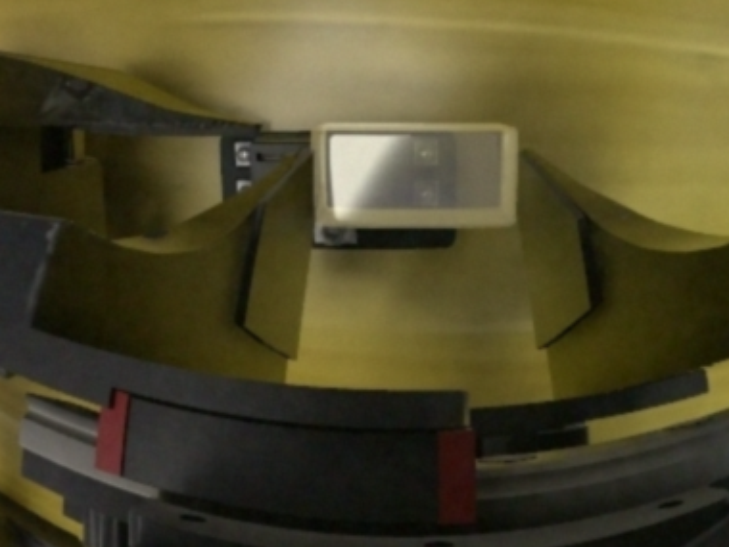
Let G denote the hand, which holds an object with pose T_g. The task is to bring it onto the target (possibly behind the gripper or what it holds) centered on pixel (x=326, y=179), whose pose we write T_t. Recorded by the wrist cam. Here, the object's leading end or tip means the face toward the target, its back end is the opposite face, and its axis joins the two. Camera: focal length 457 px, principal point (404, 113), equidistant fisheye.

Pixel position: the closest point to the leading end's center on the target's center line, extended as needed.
(325, 180)
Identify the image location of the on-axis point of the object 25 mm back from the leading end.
(414, 179)
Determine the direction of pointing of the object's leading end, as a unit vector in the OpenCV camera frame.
[0.01, -0.02, 1.00]
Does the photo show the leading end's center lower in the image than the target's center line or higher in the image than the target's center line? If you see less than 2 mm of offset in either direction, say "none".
Higher
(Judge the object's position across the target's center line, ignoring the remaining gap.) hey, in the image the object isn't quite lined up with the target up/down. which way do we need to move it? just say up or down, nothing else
down
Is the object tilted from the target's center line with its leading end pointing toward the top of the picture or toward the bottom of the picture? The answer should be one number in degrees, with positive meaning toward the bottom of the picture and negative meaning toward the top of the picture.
0
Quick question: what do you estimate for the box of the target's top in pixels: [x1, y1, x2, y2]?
[247, 140, 409, 216]
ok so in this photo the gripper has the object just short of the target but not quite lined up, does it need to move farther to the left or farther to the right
farther to the left
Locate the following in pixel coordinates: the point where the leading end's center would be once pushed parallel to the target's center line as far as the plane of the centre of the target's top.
(413, 167)
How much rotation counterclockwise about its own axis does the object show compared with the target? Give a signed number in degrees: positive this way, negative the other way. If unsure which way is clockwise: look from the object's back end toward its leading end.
-1
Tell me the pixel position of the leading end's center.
(413, 168)
